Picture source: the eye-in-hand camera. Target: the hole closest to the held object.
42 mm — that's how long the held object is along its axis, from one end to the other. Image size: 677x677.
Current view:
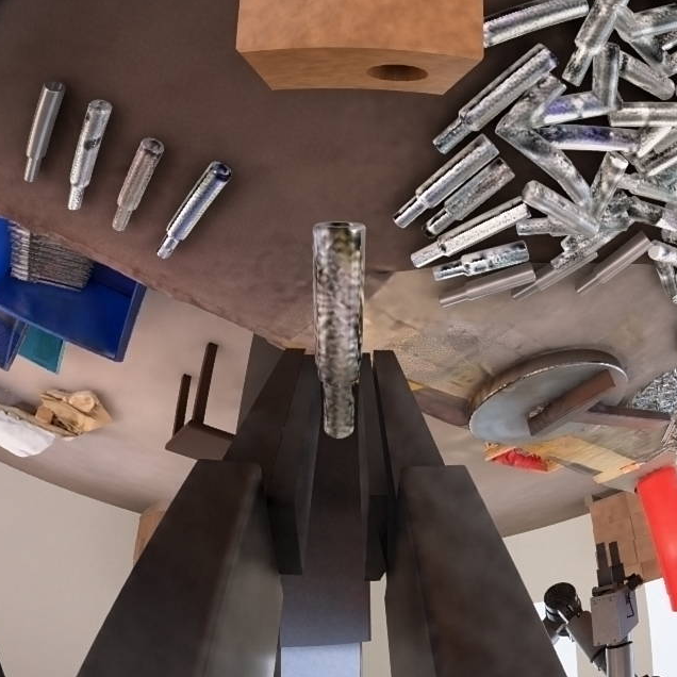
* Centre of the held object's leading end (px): [339, 224]
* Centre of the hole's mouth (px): [397, 73]
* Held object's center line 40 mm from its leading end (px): [339, 422]
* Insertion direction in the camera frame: [0.03, -0.91, -0.40]
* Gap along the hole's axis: 26 mm
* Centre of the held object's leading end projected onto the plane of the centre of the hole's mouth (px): [343, 76]

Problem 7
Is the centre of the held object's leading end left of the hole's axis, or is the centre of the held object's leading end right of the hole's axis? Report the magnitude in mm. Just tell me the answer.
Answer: Left, 9 mm

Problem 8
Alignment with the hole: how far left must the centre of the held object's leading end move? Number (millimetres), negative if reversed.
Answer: -9

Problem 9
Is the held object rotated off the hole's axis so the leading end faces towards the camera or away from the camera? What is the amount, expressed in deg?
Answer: Towards, 1 deg

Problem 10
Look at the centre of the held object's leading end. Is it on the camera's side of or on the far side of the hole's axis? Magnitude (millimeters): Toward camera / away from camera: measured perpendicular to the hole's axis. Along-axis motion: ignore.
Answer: Far side, 3 mm

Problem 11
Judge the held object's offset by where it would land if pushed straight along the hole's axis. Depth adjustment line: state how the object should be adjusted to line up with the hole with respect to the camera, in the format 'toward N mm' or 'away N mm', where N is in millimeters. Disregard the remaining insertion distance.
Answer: toward 3 mm

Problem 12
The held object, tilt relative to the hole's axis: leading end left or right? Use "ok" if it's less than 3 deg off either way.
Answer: ok

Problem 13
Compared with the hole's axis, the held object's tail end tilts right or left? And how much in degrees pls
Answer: 0 deg
